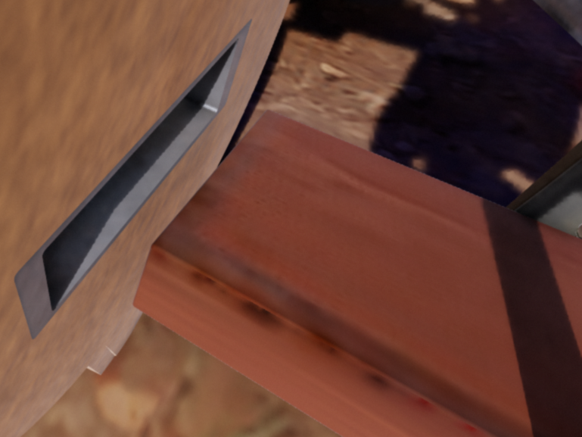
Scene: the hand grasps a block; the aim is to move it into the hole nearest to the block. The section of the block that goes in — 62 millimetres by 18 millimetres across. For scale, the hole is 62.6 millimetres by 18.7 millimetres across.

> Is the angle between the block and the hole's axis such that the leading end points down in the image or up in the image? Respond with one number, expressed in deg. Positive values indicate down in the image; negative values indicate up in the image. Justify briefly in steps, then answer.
Leading end at [207, 194]
50 mm back along its center line: [444, 312]
If it were straight, that would be at [444, 312]
The difference has a component of 0.3 px down in the image
At about 5.44 px/mm, that's 0.3 / 5.44 = 0.1 mm
Its tail end leans asin(0.1 / 50) = 0° that way
=> 0
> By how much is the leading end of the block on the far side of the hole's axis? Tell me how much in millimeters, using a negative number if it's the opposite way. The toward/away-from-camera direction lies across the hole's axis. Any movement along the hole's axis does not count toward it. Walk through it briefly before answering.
Leading end at [207, 194], hole at [153, 162]
Gap along the axis ≈ 8.2 mm
Pushed straight in, it lands at [175, 178]
Its miss has a component of 26.3 px away from the camera
Scale that way ≈ 1.22 px/mm
Offset = 26.3 / 1.22 = 21.6 mm
=> 21.6
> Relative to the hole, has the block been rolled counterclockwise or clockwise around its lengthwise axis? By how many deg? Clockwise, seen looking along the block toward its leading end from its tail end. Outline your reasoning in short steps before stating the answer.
Across its leading end, its midline runs from [195, 222] to [220, 161]
Matched to the hole, that would run from [199, 217] to [217, 166]
So it's rolled about 11° clockwise
=> Clockwise, 11°
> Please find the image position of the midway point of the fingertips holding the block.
[497, 359]
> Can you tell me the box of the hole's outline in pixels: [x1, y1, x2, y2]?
[41, 36, 239, 312]
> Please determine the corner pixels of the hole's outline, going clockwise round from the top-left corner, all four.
[239, 36], [217, 111], [52, 312], [41, 253]
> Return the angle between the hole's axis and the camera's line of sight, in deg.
74°
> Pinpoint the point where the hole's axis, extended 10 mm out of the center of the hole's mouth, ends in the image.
[202, 186]
